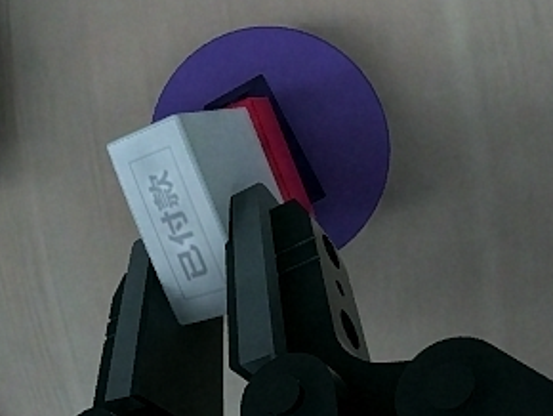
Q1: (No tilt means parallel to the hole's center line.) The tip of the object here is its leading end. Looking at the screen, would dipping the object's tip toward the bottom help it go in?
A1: Yes
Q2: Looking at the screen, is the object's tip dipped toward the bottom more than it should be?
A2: No
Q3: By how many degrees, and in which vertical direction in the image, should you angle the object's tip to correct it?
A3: 2° down
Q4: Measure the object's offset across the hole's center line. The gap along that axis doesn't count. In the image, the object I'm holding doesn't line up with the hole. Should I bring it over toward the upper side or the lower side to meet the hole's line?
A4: upper
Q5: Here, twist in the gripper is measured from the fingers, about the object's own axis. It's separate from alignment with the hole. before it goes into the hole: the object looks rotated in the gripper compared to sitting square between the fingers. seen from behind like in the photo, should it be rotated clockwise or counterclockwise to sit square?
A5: counterclockwise
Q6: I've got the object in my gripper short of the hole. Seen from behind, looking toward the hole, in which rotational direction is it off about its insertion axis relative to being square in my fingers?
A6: Clockwise
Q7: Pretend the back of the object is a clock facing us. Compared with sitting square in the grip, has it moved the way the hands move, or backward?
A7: It has moved the way the hands move, 5°.
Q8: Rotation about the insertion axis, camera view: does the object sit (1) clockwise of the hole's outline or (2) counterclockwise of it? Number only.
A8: 1
